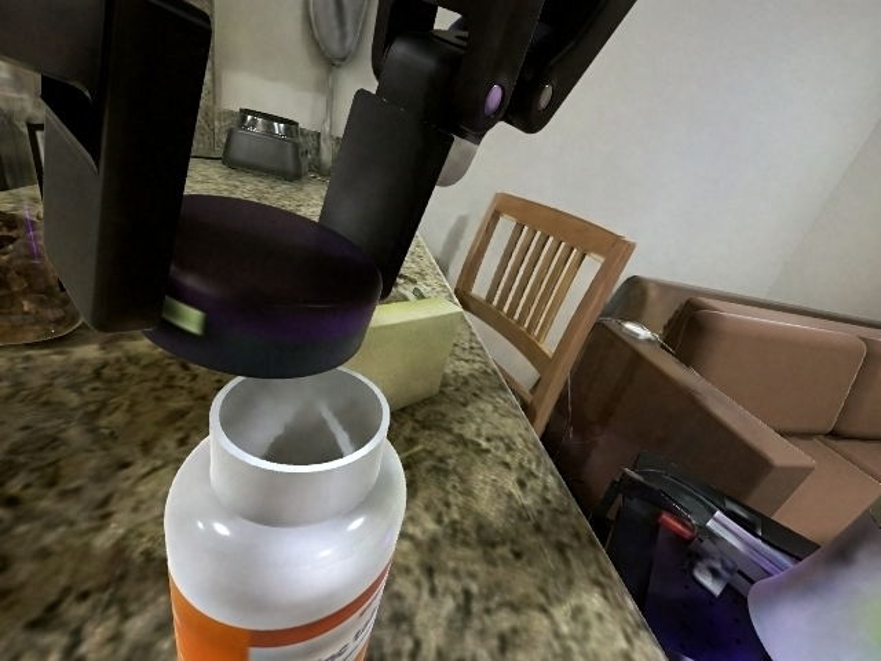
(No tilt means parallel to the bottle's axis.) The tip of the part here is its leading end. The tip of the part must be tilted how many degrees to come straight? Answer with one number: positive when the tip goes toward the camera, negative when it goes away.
+5.5°
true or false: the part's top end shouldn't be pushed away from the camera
false
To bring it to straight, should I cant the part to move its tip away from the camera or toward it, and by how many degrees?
Tip toward the camera, 5.5°
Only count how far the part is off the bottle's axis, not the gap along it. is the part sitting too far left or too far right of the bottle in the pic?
too far left
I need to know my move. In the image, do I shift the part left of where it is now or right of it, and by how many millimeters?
Right of it, 9.7 mm
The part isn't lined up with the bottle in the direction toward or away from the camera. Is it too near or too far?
Too far
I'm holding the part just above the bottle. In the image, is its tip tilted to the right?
No
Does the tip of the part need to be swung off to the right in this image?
Yes.
